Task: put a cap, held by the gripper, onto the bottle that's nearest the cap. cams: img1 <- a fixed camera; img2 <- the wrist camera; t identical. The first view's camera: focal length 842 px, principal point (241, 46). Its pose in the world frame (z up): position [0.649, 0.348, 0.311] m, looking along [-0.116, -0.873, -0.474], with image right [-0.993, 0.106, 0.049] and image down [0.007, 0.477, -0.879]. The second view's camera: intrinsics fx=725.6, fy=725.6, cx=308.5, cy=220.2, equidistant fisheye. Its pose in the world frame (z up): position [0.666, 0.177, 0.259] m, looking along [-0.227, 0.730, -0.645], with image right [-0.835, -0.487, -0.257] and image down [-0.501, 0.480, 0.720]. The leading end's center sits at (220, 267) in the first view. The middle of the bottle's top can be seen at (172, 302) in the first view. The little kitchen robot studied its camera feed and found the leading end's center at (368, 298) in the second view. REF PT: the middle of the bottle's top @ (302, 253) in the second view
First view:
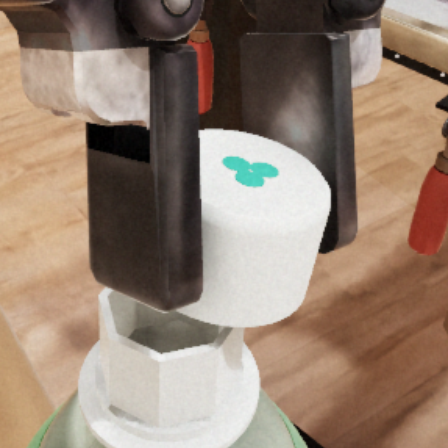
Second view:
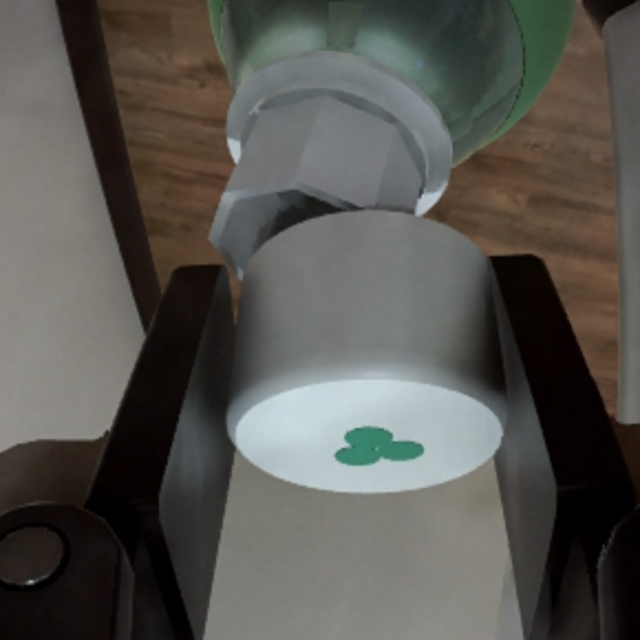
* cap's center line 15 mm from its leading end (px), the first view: (239, 191)
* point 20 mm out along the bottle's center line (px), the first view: (173, 207)
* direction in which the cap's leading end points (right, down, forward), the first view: [-0.21, 0.92, 0.34]
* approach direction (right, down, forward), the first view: [-0.05, 0.88, 0.47]
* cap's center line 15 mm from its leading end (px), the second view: (369, 411)
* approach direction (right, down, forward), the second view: [0.26, -0.72, 0.64]
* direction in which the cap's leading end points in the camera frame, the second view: [0.04, -0.73, 0.68]
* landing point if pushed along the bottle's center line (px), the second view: (375, 273)
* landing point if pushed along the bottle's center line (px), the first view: (219, 283)
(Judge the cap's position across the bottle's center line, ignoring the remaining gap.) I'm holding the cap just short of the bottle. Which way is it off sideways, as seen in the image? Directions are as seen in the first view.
Right.
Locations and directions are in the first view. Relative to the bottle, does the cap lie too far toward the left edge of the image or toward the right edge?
It lies too far toward the right edge.
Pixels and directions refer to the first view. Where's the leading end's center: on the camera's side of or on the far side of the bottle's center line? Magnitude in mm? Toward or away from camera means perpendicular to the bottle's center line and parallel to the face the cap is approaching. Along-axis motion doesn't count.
far side, 4.4 mm
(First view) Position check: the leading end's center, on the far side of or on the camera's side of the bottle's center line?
far side
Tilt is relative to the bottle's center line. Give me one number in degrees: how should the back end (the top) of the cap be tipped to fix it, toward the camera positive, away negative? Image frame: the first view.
+8°
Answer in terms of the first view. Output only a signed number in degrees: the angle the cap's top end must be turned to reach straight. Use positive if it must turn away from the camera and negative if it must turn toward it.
-8
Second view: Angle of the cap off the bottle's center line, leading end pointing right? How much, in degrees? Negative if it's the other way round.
-12
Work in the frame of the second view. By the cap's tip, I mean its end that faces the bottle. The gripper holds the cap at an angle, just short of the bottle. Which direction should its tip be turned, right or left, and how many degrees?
Right, 12 degrees
